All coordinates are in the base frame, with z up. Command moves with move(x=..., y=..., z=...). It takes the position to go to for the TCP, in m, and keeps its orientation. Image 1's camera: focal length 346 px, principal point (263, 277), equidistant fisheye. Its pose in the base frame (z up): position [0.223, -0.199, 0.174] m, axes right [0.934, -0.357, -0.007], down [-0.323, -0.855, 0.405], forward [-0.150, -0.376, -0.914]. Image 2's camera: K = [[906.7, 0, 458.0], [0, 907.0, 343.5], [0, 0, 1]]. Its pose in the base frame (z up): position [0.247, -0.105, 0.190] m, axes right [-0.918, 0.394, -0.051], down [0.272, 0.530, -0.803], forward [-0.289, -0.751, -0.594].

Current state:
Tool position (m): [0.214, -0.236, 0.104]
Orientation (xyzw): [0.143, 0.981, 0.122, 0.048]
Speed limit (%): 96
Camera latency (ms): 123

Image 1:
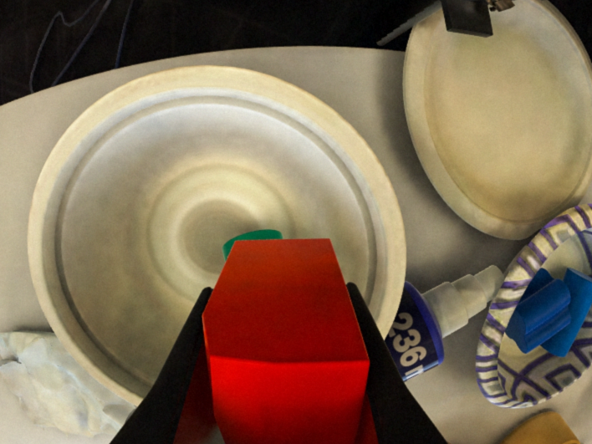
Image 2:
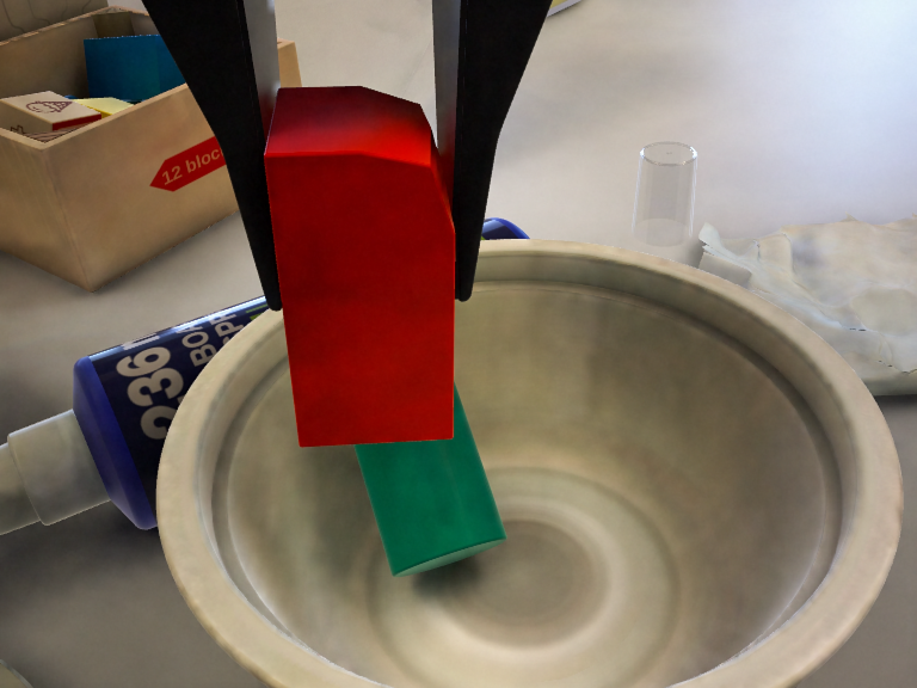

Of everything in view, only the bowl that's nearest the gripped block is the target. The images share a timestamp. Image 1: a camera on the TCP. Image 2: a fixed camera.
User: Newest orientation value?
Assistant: [0.143, 0.981, 0.122, 0.048]
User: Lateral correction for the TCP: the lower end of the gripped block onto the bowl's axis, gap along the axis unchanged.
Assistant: move(x=0.183, y=-0.233, z=0.104)
